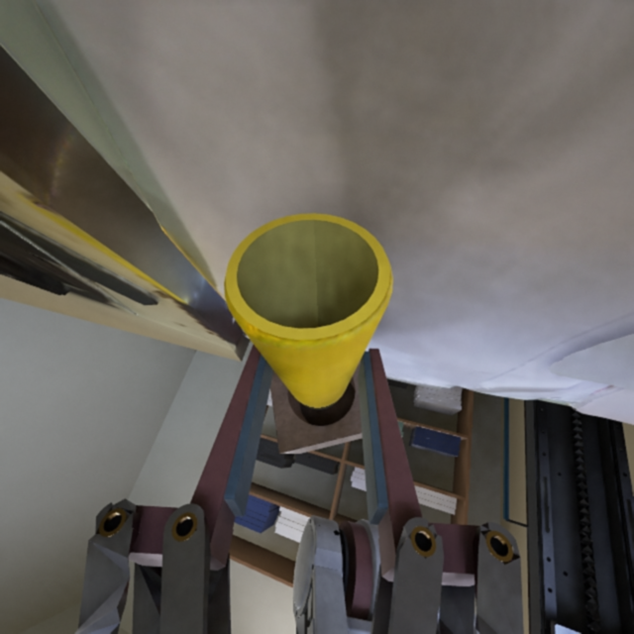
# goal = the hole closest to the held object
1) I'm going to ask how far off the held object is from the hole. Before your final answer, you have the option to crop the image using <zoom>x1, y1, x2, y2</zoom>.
<zoom>150, 240, 400, 490</zoom>
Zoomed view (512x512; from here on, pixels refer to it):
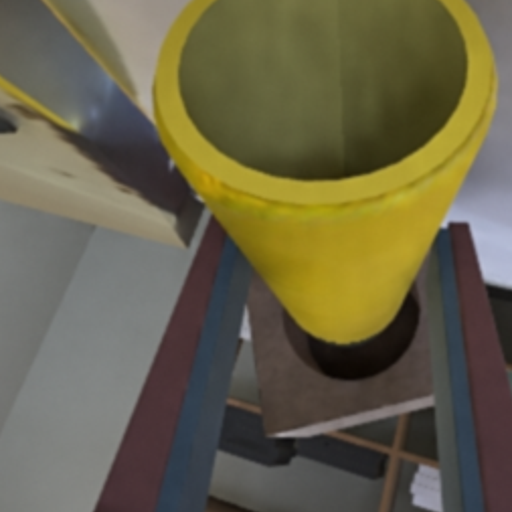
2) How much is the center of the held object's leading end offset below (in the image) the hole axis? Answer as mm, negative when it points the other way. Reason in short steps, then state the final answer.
Leading end at x=345, y=295, hole at x=350, y=306
Gap along the axis ≈ 5.4 mm
Pushed straight in, it lands at x=347, y=299
Its miss has a component of 7.3 px up in the image
Scale that way ≈ 3.12 px/mm
Offset = 7.3 / 3.12 = 2.3 mm
Answer: -2.3
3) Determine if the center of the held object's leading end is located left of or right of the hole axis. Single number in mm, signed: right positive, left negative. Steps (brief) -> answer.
Leading end at x=345, y=295, hole at x=350, y=306
Gap along the axis ≈ 5.4 mm
Pushed straight in, it lands at x=347, y=299
Its miss has a component of 2.4 px left
Scale that way ≈ 3.06 px/mm
Offset = 2.4 / 3.06 = 0.8 mm
Answer: -0.8
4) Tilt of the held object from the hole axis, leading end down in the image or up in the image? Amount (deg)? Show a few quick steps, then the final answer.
Leading end at x=345, y=295
50 mm back along its center line: x=338, y=229
If it were straight, that would be at x=315, y=249
The difference has a component of 19.8 px up in the image
At about 3.99 px/mm, that's 19.8 / 3.99 = 5.0 mm
Its back end leans asin(5.0 / 50) = 6° that way, so its leading end points down in the image
Answer: 6° down
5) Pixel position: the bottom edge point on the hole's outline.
x=350, y=380
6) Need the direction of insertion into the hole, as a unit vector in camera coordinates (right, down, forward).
[0.15, 0.43, 0.89]
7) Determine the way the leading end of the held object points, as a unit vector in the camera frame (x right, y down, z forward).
[0.04, 0.52, 0.85]
